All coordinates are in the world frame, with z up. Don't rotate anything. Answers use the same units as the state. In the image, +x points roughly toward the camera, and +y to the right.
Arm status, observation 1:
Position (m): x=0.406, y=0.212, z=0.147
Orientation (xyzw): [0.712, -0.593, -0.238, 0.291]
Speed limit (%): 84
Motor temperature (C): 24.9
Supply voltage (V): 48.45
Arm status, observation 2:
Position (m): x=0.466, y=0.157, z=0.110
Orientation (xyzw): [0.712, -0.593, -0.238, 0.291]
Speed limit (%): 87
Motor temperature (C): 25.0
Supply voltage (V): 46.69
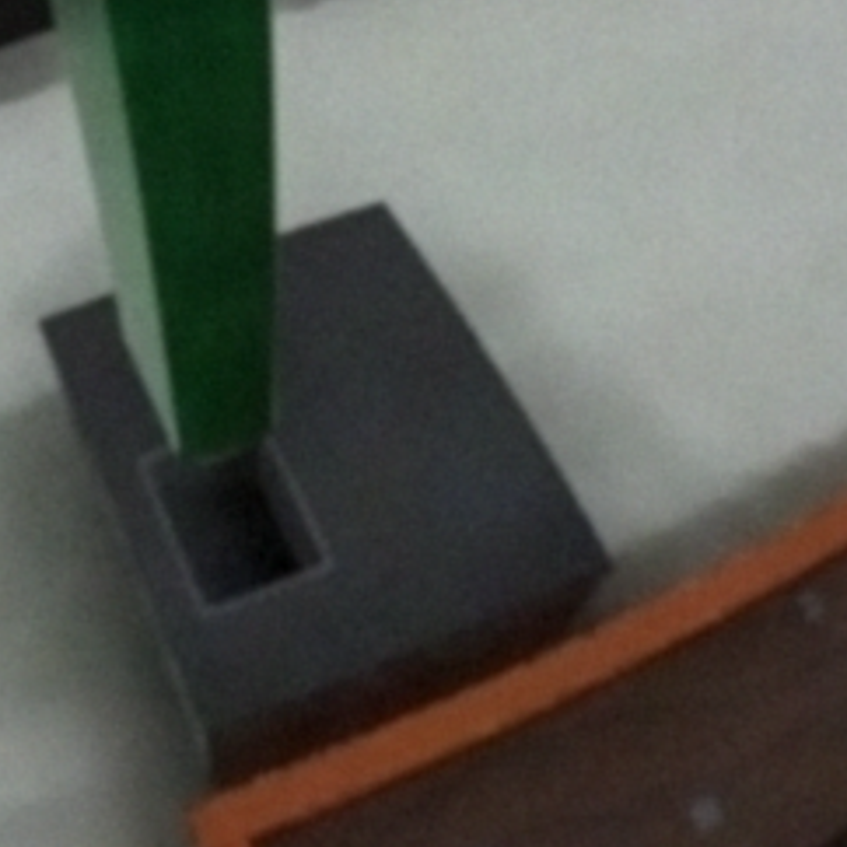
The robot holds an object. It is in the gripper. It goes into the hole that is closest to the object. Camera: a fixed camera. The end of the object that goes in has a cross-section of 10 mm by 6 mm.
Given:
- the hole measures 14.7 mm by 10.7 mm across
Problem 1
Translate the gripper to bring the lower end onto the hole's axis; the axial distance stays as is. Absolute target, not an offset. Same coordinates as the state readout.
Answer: x=0.463, y=0.159, z=0.110

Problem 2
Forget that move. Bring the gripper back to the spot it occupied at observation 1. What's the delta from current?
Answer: x=-0.060, y=0.055, z=0.037
